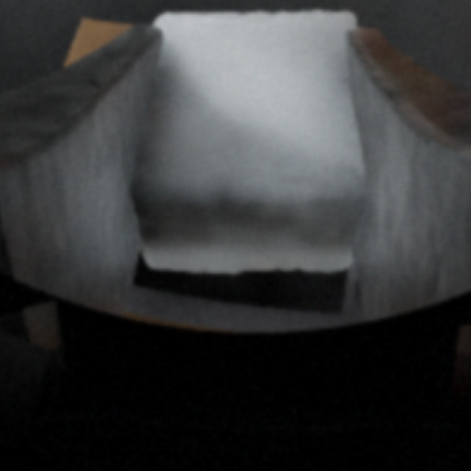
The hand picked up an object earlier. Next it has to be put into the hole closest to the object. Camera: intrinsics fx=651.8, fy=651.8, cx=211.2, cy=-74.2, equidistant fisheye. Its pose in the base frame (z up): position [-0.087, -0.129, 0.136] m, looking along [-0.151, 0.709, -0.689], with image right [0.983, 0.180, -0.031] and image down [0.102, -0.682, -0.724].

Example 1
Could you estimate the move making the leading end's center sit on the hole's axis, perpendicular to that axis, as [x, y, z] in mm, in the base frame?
[0.4, -0.9, 0.0]

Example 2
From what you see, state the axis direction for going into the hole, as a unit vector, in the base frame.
[0.00, 0.00, -1.00]

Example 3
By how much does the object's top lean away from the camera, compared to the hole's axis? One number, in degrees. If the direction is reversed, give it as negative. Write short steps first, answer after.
Leading end at (249, 185)
20 mm back along its center line: (249, 119)
If it were straight, that would be at (251, 131)
The difference has a component of 11.6 px away from the camera
At about 5.89 px/mm, that's 11.6 / 5.89 = 2.0 mm
Its top leans asin(2.0 / 20) = 6° that way, so its leading end points toward the camera
=> 6

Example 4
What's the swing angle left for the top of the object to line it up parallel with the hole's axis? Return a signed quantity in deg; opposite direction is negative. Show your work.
Leading end at (249, 185)
20 mm back along its center line: (249, 119)
If it were straight, that would be at (251, 131)
The difference has a component of 2.2 px left
At about 6.83 px/mm, that's 2.2 / 6.83 = 0.3 mm
Its top leans asin(0.3 / 20) = 1° that way, so its leading end points right
=> -1

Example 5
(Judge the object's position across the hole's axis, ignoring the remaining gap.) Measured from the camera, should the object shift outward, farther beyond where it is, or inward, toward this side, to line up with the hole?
Inward

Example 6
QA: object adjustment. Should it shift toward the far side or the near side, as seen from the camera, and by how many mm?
Near side, 0.9 mm

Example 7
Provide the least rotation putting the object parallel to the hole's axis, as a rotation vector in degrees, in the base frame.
[6, 2, 0]

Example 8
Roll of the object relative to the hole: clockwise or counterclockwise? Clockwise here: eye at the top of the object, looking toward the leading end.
Counterclockwise

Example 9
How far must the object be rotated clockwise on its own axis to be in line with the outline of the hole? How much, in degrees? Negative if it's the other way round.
8
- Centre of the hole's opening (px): (250, 194)
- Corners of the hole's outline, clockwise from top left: (164, 85), (369, 110), (353, 317), (111, 281)
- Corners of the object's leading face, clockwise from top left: (159, 104), (341, 105), (356, 275), (138, 273)
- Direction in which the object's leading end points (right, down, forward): [0.04, 0.79, 0.61]
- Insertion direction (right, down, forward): [0.03, 0.72, 0.69]
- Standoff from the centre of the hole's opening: 2.0 mm
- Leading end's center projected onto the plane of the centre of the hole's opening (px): (249, 190)
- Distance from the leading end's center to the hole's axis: 1.0 mm
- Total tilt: 6°
